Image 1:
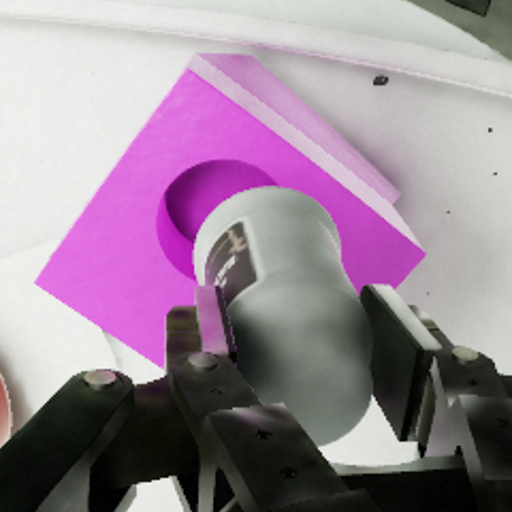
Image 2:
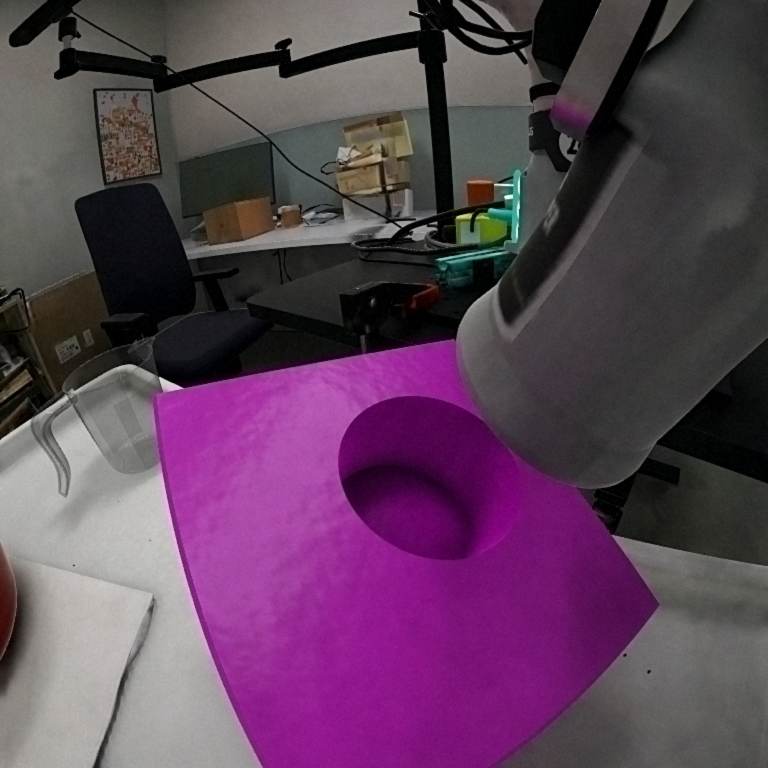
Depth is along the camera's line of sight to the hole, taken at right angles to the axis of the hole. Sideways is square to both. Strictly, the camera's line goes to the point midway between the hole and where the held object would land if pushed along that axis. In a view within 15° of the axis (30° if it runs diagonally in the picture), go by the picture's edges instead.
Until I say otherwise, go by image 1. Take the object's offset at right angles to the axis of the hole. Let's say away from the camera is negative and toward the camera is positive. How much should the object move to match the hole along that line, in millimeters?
-2.4 mm
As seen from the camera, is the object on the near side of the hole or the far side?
near
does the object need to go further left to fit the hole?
yes
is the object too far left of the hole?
no
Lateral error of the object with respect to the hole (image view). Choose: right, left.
Right
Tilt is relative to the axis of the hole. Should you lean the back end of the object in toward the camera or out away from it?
toward
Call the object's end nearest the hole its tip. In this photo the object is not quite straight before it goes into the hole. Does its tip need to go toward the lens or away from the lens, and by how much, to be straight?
Away from the lens, 6.8°
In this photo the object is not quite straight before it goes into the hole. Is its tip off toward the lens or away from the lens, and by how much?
Toward the lens, 6.8°
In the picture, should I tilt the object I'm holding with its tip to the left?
No
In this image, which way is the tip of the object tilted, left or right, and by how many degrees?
Left, 4.8 degrees
